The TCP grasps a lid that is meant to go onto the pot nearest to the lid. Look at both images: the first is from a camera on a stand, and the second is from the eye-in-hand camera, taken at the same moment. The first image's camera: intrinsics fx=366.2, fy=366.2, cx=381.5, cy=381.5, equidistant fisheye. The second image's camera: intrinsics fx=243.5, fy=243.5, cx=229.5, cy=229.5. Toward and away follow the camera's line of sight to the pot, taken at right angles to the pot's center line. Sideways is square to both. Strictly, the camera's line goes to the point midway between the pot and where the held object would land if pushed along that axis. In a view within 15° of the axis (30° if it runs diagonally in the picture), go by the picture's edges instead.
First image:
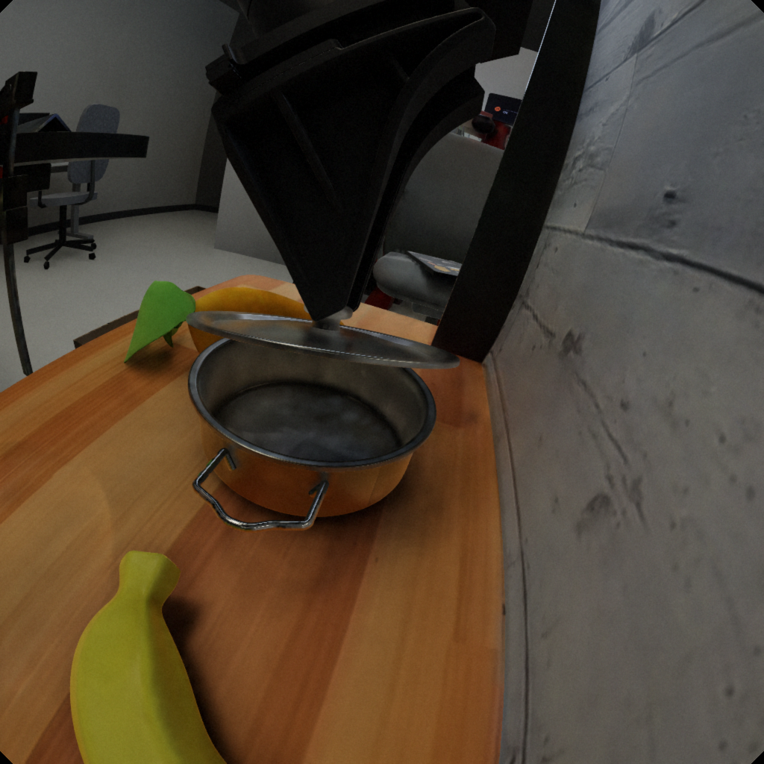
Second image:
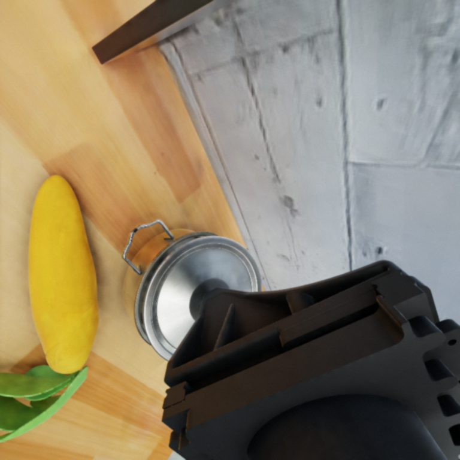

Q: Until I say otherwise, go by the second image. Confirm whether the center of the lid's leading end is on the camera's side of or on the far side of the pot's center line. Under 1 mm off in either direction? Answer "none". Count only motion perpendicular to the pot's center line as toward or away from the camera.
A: far side
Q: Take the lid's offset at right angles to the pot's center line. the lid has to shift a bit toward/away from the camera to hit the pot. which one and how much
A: toward, 1.6 mm
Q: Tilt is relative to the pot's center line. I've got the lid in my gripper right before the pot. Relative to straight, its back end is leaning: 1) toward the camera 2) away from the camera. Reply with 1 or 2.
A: 1
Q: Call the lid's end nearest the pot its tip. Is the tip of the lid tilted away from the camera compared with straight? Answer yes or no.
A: yes
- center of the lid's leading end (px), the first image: (323, 339)
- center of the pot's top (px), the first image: (315, 377)
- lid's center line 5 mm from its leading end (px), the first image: (325, 325)
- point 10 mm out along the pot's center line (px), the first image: (319, 355)
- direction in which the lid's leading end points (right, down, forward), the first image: [-0.19, 0.96, 0.20]
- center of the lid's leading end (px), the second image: (209, 300)
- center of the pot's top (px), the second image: (193, 290)
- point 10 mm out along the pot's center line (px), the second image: (201, 295)
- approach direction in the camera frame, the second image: [-0.72, -0.22, 0.66]
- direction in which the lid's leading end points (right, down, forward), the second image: [-0.53, -0.07, 0.85]
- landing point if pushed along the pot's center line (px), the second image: (195, 291)
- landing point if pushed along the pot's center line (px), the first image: (315, 380)
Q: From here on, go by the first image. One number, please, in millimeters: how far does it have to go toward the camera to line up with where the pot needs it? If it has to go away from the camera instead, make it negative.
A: -1.6 mm
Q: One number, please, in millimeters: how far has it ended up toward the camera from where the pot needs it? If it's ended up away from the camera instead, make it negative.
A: +1.6 mm
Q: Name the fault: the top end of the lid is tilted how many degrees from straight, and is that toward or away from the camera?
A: 18 degrees away from the camera
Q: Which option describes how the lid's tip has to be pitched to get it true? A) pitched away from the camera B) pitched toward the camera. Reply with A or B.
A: A
